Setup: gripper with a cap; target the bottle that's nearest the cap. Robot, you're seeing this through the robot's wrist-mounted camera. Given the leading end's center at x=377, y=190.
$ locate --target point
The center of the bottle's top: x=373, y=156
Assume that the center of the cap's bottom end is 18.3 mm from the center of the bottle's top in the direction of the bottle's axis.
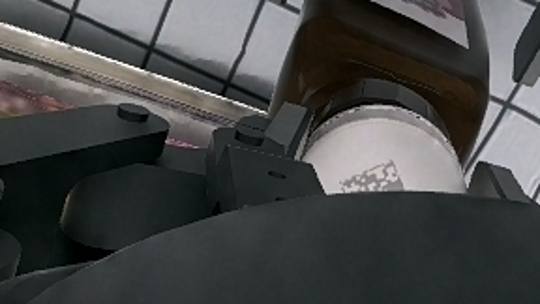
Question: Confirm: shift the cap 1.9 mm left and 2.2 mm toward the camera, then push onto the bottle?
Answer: Not yet. That move goes the wrong way. Tilt the cap's tail end 3° left and 17° away from the camera, pivoting on its leading end. Shift the cap 1.9 mm left and 2.2 mm away from the camera. Then guide it straight on.

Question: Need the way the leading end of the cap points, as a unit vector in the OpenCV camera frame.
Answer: [-0.01, -0.04, 1.00]

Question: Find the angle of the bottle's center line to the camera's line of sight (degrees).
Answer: 30°

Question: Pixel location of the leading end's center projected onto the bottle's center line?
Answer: x=368, y=197

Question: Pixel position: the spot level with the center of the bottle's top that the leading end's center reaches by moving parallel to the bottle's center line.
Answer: x=382, y=149

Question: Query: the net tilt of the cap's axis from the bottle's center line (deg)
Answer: 17°
